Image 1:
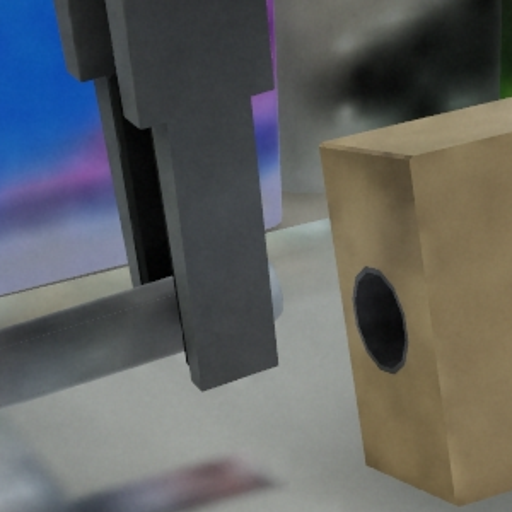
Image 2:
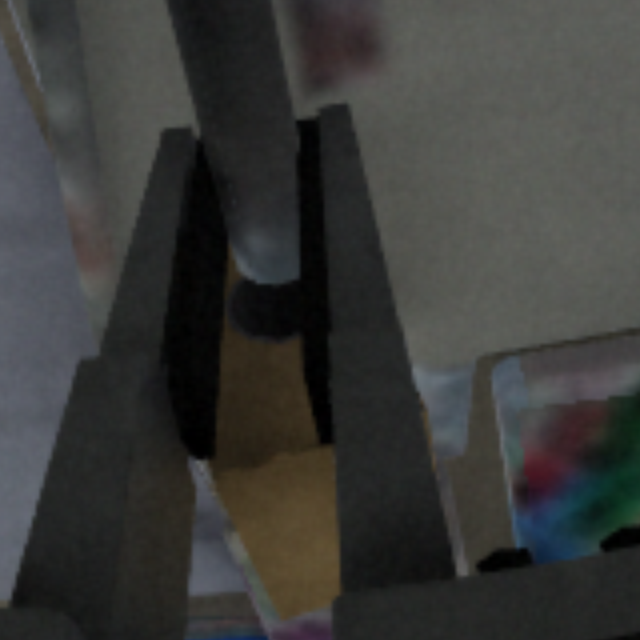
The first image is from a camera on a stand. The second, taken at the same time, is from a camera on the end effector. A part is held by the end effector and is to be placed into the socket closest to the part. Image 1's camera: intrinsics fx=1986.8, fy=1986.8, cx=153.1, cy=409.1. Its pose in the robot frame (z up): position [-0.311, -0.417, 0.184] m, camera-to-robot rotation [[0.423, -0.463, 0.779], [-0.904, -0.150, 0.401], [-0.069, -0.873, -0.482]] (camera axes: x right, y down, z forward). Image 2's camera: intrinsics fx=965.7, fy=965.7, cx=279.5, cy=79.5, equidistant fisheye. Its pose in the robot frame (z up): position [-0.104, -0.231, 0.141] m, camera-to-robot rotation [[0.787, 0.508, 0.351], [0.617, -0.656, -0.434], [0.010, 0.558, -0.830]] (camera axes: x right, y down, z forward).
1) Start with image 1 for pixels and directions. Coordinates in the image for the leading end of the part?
[270, 284]

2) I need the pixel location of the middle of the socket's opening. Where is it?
[379, 320]

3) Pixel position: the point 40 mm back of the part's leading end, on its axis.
[38, 357]

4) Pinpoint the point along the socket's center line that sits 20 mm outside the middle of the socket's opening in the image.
[271, 350]

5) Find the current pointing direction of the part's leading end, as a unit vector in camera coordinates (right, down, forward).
[0.91, -0.30, 0.28]

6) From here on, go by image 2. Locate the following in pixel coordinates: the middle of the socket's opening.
[281, 299]

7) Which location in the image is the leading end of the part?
[279, 259]

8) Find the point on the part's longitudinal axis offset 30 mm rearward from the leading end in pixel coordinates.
[234, 71]

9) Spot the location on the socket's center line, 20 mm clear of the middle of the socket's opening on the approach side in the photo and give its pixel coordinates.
[254, 205]

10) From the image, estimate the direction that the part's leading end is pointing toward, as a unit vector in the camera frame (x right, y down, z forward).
[0.18, 0.85, 0.50]

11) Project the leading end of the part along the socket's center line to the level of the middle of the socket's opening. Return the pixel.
[303, 344]

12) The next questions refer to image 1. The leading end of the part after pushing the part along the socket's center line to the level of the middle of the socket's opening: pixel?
[369, 259]

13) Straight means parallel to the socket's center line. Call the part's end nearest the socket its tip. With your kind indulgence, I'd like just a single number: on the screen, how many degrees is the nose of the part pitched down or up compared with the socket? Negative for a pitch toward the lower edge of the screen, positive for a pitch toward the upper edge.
+3°

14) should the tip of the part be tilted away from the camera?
yes

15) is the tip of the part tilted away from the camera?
no

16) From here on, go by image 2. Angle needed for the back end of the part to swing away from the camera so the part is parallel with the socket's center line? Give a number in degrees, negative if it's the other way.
-3
